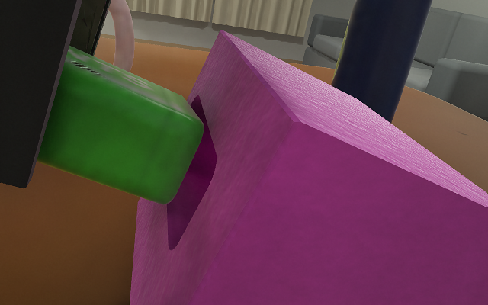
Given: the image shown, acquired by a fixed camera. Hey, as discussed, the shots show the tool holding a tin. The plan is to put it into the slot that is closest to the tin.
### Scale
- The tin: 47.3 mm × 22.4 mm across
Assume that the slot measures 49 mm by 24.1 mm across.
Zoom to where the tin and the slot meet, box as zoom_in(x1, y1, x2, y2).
zoom_in(0, 5, 300, 305)
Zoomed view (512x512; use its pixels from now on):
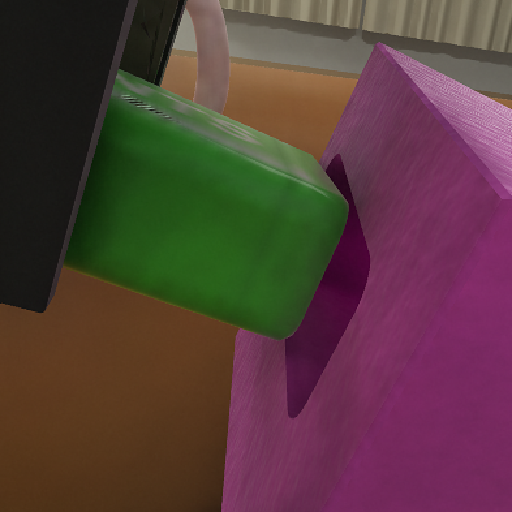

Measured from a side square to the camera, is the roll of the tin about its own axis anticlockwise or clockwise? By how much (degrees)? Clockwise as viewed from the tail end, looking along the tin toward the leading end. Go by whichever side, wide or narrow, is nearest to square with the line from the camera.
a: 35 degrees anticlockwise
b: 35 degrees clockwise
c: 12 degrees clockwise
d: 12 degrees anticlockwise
c

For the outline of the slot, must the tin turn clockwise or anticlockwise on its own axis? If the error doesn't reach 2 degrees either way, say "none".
clockwise

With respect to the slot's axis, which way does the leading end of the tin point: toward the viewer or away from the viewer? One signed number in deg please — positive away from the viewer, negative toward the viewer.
-1

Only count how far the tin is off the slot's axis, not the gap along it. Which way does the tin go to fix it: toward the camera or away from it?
Toward the camera, 12.6 mm.

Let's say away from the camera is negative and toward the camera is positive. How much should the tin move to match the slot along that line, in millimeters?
+12.6 mm

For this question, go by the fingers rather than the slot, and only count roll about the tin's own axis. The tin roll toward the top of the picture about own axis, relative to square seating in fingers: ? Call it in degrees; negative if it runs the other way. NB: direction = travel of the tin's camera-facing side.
+10
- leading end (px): (304, 237)
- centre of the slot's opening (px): (317, 265)
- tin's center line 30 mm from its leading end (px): (120, 163)
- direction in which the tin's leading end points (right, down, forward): [0.87, 0.36, 0.34]

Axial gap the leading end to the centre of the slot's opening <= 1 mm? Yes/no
yes
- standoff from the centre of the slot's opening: 0.7 mm
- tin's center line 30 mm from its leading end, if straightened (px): (119, 165)
